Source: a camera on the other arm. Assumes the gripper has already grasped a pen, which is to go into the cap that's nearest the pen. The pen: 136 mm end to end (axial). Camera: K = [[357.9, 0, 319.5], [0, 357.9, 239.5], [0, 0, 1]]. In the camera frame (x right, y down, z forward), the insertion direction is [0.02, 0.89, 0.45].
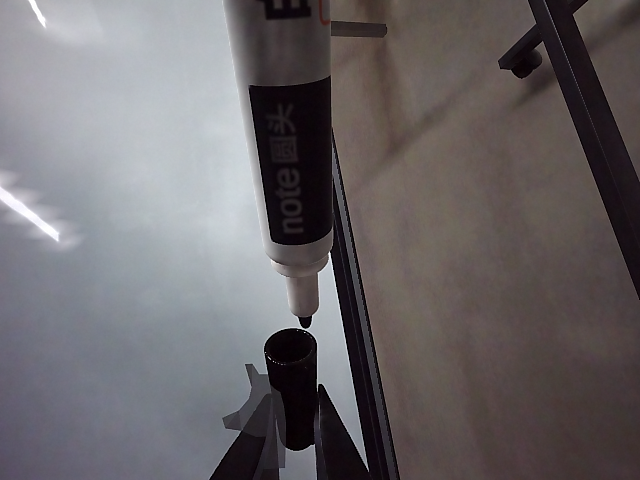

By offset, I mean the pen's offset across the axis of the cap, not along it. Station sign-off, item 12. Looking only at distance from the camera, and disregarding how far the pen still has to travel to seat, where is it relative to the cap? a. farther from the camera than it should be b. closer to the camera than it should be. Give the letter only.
b

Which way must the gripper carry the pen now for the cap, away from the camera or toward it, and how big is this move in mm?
Away from the camera, 1.6 mm.

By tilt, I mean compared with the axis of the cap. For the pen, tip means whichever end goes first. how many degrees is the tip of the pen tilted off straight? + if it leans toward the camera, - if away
-9°

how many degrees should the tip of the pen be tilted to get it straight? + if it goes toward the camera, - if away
+9°

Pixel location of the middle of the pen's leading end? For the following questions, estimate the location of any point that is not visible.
[306, 327]

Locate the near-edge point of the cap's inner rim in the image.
[291, 361]

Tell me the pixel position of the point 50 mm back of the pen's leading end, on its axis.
[289, 137]

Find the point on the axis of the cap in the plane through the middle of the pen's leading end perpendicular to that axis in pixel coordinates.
[288, 324]

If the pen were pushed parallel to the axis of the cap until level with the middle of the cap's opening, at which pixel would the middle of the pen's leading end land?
[307, 348]

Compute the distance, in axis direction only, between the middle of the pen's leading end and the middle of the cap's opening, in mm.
7.2 mm

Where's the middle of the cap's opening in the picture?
[290, 345]

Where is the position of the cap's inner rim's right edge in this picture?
[312, 343]

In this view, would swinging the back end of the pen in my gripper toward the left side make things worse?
Yes

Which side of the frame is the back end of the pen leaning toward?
Left
